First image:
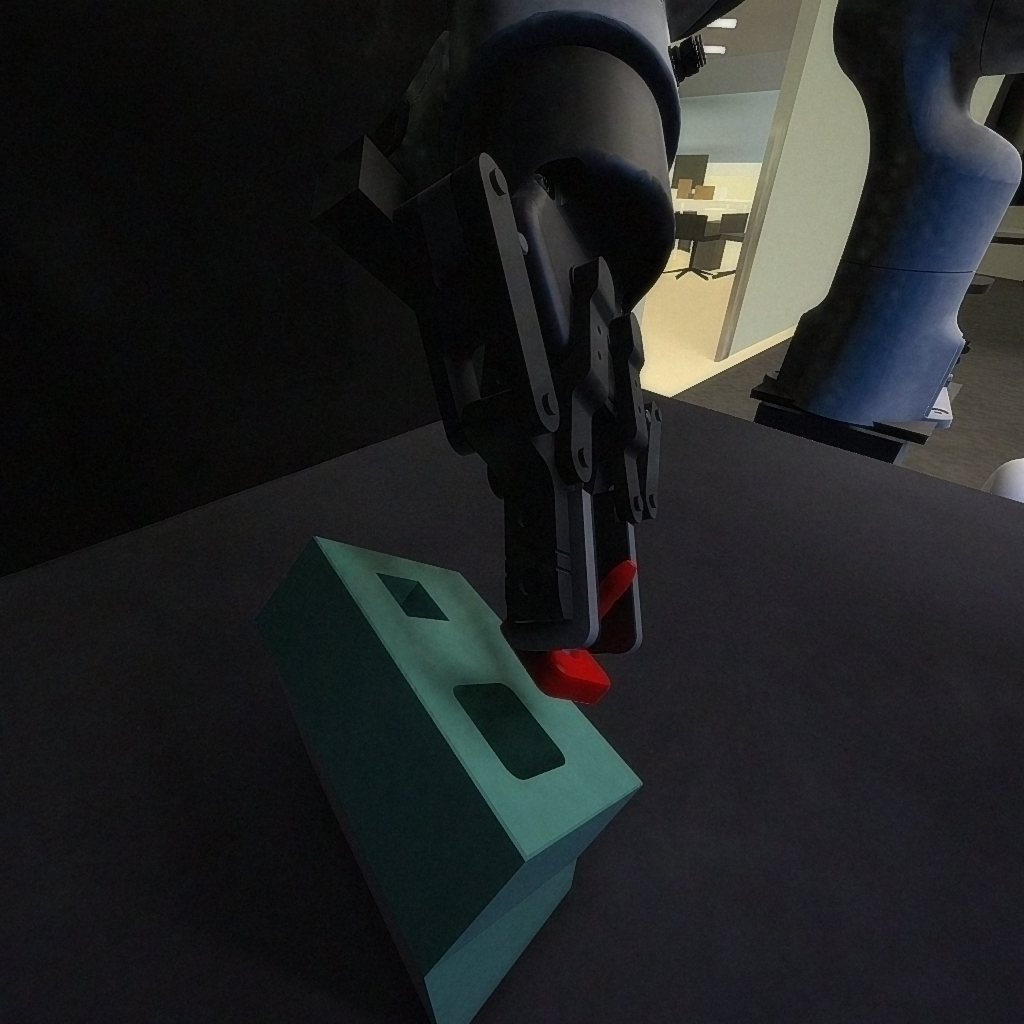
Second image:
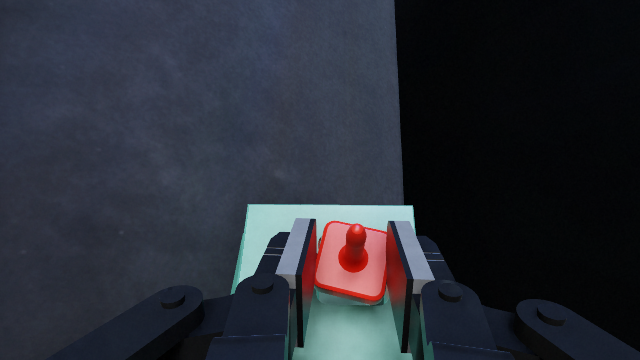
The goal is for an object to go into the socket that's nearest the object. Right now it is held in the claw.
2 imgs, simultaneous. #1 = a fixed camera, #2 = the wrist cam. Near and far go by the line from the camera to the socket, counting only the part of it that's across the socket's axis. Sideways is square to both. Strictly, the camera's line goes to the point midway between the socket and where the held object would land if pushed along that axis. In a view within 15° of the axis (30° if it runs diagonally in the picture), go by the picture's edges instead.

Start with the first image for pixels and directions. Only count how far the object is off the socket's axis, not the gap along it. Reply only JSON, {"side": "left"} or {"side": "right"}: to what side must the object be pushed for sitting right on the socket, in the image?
{"side": "right"}

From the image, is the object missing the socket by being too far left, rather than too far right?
Yes

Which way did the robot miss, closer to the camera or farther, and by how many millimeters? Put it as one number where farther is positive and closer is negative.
+1.5 mm

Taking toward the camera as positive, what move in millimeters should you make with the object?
1.5 mm

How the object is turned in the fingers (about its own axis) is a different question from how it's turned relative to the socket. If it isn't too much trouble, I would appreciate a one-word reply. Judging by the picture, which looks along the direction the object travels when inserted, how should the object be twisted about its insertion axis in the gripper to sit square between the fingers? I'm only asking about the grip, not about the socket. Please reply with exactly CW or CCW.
CCW

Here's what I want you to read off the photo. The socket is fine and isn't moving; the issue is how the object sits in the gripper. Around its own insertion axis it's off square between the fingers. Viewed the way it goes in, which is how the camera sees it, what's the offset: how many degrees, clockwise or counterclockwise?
11 degrees clockwise

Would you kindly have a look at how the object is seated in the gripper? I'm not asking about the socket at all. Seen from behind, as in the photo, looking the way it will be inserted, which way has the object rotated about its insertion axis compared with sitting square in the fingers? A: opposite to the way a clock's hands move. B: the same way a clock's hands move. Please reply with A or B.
B

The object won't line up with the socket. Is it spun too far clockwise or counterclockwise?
It's spun 12° too far clockwise.
